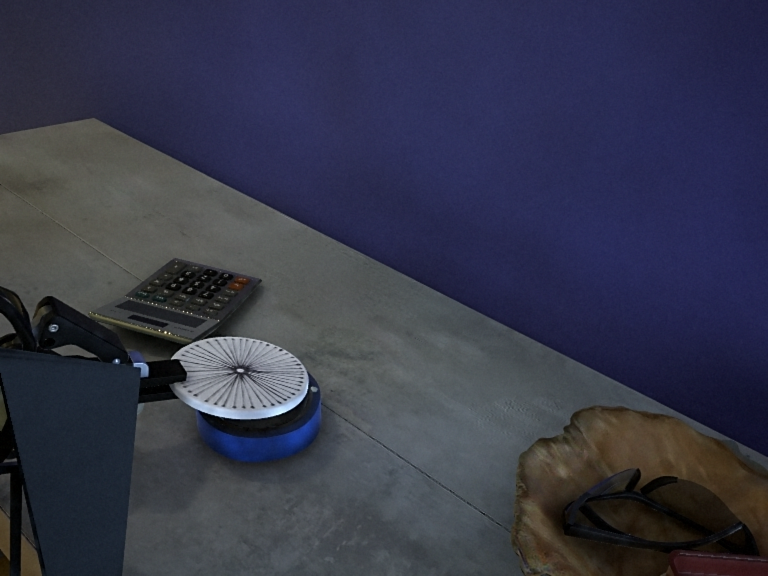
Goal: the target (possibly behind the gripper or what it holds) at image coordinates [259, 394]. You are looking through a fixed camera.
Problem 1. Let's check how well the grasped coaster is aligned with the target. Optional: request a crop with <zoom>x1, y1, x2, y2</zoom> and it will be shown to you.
<zoom>70, 236, 410, 576</zoom>
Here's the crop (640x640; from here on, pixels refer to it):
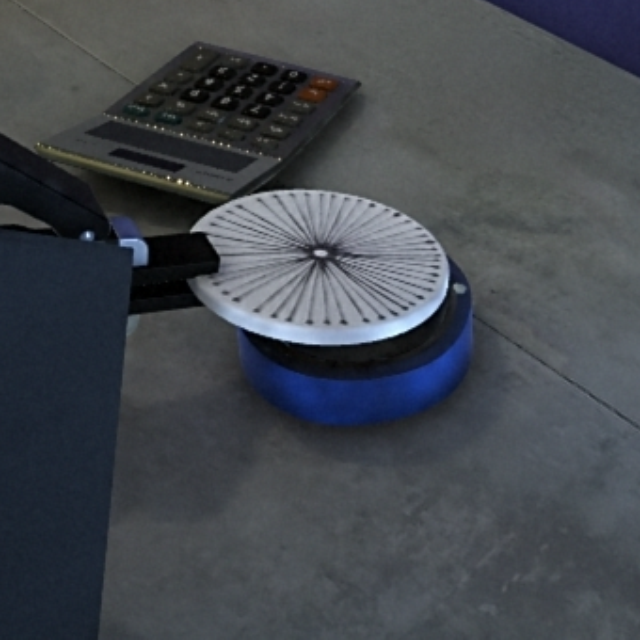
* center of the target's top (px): (357, 298)
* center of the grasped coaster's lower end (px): (318, 269)
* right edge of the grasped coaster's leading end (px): (446, 279)
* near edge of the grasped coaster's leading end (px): (318, 348)
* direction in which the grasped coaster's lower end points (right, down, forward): [-0.21, 0.90, 0.39]
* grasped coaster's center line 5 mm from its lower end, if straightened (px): (318, 259)
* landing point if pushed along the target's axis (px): (318, 304)
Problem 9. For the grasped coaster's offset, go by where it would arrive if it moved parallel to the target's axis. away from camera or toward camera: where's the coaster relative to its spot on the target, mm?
toward camera, 3 mm
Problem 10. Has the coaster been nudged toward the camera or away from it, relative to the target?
Toward it
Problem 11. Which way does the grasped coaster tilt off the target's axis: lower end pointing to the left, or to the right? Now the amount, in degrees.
7.1 deg left
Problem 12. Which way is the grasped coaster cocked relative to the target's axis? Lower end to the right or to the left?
left
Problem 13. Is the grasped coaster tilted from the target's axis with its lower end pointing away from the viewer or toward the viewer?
toward
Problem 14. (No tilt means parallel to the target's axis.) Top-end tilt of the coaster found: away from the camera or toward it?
The top end is tilted 7.3° away from the camera.
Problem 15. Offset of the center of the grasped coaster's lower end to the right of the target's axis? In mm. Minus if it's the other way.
-15
